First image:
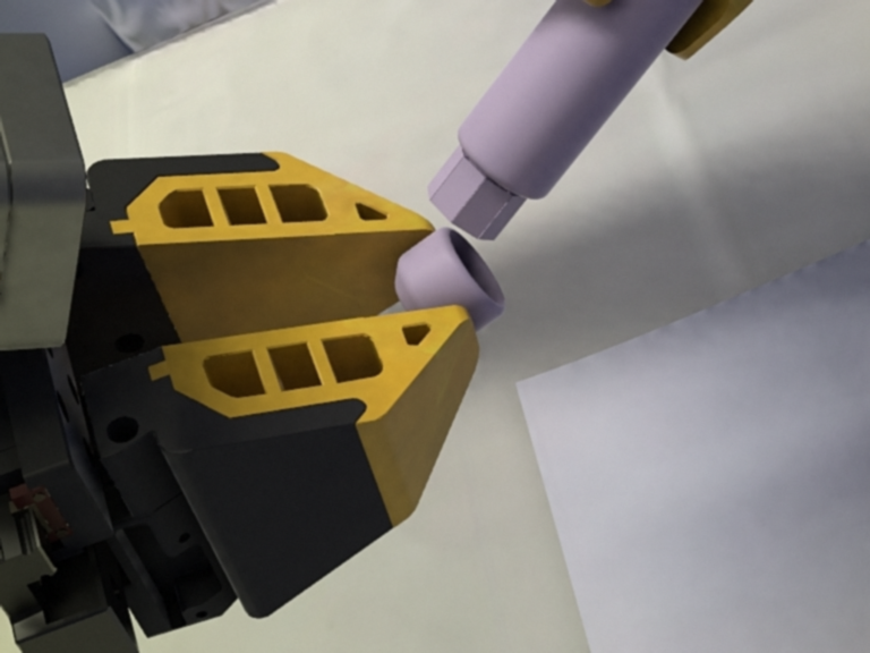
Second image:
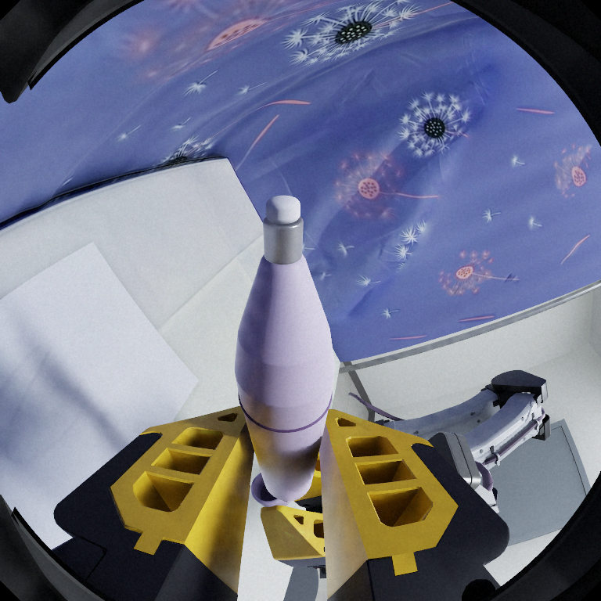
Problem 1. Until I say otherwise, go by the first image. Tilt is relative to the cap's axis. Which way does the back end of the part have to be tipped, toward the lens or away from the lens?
Away from the lens
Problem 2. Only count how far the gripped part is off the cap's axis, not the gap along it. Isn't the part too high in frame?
Yes
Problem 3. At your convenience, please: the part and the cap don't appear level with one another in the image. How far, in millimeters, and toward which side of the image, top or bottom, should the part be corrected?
Toward the bottom, 10.6 mm
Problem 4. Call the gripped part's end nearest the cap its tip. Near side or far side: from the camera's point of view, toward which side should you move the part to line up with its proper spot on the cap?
Far side
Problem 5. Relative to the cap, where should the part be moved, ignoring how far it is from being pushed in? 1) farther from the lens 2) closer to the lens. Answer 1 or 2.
1
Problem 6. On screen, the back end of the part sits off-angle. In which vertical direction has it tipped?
Up
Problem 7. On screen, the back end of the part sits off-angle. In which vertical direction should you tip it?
Down
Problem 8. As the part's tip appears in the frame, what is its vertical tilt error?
Tip tilted down
